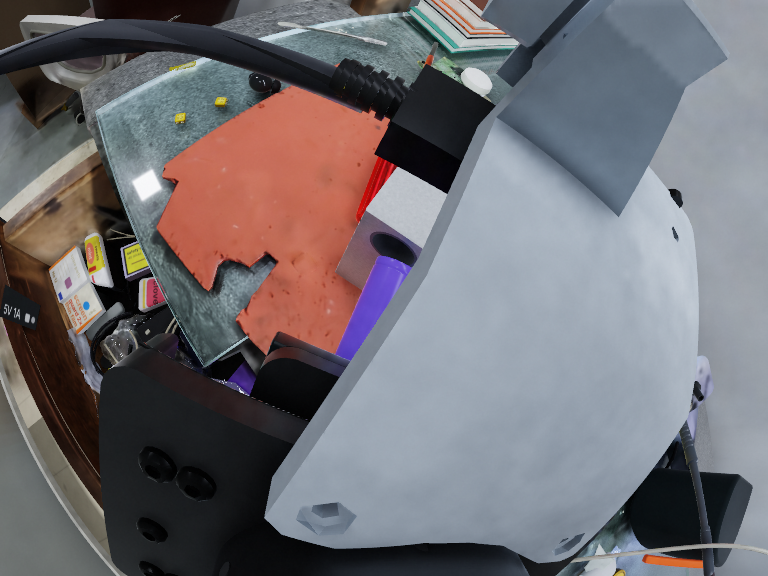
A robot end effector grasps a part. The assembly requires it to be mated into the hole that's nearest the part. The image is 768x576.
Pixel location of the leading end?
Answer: (397, 263)
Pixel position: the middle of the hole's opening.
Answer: (393, 250)
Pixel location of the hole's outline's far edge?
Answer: (388, 258)
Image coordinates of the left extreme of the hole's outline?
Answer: (372, 237)
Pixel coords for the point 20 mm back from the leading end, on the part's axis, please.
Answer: (378, 306)
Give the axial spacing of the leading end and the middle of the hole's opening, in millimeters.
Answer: 2.7
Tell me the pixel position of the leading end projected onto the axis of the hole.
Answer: (390, 254)
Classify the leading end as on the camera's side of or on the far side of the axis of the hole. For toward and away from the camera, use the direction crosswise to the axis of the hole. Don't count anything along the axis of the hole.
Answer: Far side
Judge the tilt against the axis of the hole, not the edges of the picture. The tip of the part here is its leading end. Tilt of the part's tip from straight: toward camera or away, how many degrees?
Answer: Toward, 12°
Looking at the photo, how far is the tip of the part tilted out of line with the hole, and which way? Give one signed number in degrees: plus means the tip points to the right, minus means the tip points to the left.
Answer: -8°
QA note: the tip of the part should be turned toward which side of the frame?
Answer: Right
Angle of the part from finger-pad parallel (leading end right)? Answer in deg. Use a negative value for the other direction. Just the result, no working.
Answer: 0
